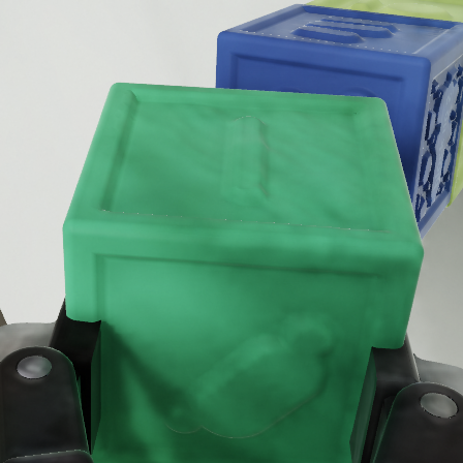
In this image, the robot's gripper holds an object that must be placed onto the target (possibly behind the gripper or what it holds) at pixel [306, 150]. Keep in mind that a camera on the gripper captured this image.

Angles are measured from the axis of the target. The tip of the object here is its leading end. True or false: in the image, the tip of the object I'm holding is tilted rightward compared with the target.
False
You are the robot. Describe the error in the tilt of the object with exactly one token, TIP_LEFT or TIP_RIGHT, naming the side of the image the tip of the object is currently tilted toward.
TIP_LEFT
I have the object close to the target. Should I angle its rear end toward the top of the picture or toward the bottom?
Top
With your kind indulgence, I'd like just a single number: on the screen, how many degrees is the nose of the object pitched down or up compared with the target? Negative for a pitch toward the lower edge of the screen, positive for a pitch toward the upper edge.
+9°
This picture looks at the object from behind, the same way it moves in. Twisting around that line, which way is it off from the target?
Clockwise.
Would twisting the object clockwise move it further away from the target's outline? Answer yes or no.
Yes
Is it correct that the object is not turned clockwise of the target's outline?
No
